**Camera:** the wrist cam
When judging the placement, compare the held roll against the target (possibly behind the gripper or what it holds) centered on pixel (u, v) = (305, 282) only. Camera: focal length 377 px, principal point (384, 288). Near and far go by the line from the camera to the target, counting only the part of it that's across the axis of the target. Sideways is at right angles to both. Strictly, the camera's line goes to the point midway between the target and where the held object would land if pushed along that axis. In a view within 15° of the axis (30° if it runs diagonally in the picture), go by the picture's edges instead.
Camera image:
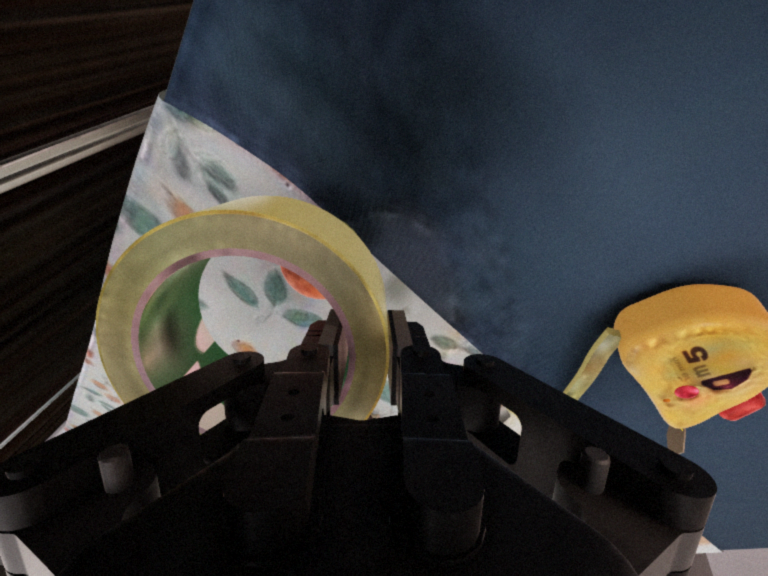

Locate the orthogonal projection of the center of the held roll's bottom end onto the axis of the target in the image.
(281, 317)
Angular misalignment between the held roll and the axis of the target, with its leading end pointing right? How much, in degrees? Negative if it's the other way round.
-1
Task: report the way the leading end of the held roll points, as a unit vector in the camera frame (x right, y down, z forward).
[-0.02, -0.33, 0.94]
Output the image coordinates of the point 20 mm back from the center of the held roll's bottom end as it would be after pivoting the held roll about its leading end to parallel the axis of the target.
(256, 336)
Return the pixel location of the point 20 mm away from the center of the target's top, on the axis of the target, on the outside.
(288, 307)
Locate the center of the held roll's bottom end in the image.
(277, 306)
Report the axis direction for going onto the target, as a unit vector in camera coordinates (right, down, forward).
[0.26, -0.62, 0.74]
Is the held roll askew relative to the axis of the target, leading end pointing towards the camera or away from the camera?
away
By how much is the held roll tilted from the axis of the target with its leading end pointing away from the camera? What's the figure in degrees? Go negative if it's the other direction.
26
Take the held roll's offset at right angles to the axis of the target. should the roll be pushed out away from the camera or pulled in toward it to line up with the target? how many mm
pushed out away from the camera, 5.5 mm
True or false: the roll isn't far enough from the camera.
True
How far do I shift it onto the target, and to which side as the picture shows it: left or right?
4.5 mm to the right
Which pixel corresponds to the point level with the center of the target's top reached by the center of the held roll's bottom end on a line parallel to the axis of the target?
(302, 272)
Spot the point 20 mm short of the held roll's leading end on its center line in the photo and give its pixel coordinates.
(266, 324)
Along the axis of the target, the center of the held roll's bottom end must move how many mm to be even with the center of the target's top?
27.8 mm
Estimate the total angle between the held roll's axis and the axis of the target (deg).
26
